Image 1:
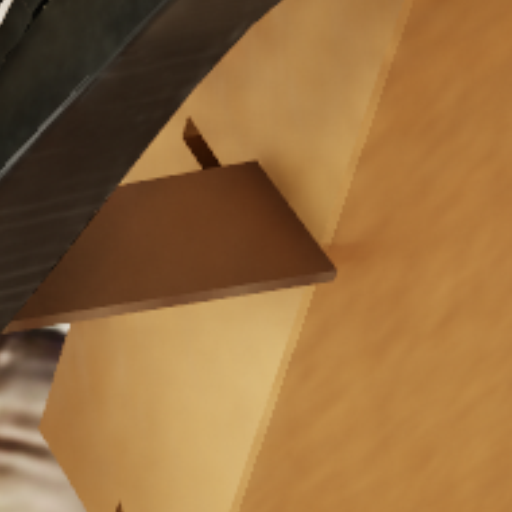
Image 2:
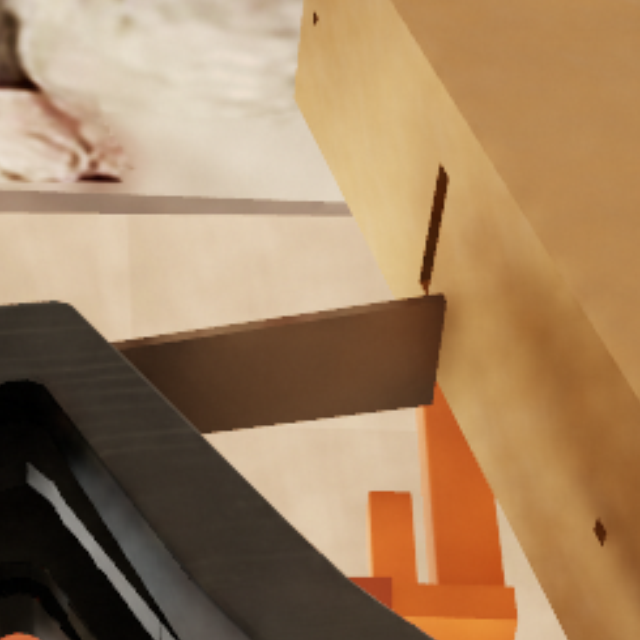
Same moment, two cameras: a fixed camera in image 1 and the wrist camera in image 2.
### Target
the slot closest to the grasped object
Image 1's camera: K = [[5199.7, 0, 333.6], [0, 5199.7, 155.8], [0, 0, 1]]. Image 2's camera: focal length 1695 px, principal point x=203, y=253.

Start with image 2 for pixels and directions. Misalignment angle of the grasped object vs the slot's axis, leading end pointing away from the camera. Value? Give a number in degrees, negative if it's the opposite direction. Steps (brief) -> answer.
If it were straight, the grasped object would be seen about 70° from end-on
It's seen about 72° from end-on
Its rear end leans 72 - 70 = 2° further from the camera, so its leading end points nearer to the camera
=> -2

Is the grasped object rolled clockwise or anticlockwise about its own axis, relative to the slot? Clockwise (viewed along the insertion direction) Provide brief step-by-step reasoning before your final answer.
Across its leading end, its midline runs from x=430, y=401 to x=445, y=296
Matched to the slot, that would run from x=429, y=399 to x=446, y=298
So it's rolled about 2° anticlockwise
=> anticlockwise

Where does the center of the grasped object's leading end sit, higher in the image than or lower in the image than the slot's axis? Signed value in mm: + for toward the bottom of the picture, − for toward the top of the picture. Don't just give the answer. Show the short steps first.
Leading end at x=438, y=350, slot at x=433, y=231
Gap along the axis ≈ 0.2 mm
Pushed straight in, it lands at x=439, y=350
Its miss has a component of 118.0 px toward the bottom of the picture
Scale that way ≈ 11.89 px/mm
Offset = 118.0 / 11.89 = 9.9 mm
=> 9.9

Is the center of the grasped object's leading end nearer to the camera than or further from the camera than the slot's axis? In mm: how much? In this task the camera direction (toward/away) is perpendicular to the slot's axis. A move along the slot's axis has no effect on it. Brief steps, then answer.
Image 2: leading end at x=438, y=350, slot at x=433, y=231
Image 1: leading end at x=295, y=219, slot at x=224, y=186
Let g be the gap along the axis, d the offset away from image 2's camera, and s the offset downward in image 2
s ≈ 9.9 mm
In image 2 it looks 1.0 mm out along the axis: 0.94 g + 0.35 d - 0.01 s = 1.0
In image 1 it looks 3.0 mm across the axis (down is positive): 1.0 d + 0.02 s = 3.0
Solving: g = 0.1 mm, d = 2.8 mm
=> 2.8 mm further

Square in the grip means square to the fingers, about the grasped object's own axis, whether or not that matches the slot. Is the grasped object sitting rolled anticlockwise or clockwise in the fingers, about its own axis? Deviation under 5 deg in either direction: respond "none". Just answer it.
none
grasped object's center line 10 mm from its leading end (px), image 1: x=169, y=243
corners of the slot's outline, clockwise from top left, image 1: x=188, y=114, x=268, y=237, x=261, y=260, x=181, y=137
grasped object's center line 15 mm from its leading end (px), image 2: x=267, y=375
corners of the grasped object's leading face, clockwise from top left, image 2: x=443, y=292, x=447, y=300, x=432, y=405, x=428, y=397
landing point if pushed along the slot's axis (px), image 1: x=297, y=219
